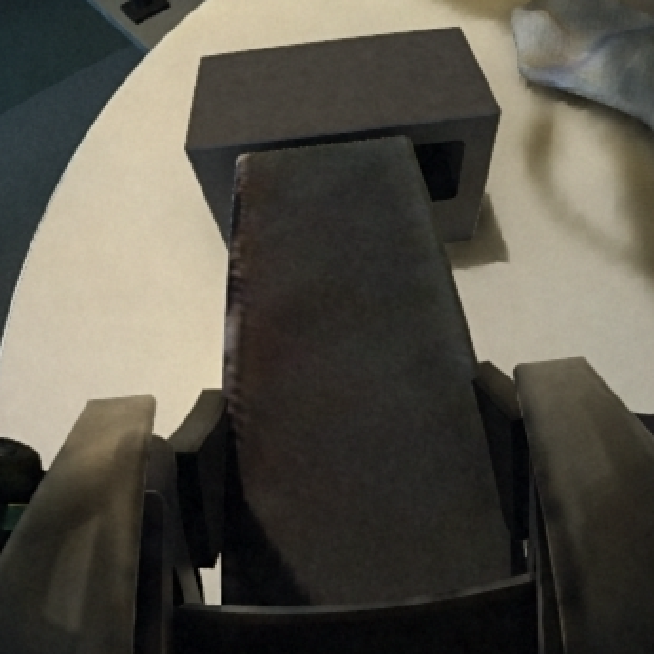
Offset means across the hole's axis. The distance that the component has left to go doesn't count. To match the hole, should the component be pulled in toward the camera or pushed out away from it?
Pushed out
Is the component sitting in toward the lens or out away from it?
in
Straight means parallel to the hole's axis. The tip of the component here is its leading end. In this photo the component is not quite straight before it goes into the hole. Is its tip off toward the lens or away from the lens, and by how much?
Away from the lens, 6.4°
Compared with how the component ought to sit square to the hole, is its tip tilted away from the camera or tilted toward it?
Away from the camera
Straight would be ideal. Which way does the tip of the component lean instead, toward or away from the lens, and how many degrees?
Away from the lens, 6.4°
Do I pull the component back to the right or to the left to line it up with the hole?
right
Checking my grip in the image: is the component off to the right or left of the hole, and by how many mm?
Left, 17.4 mm
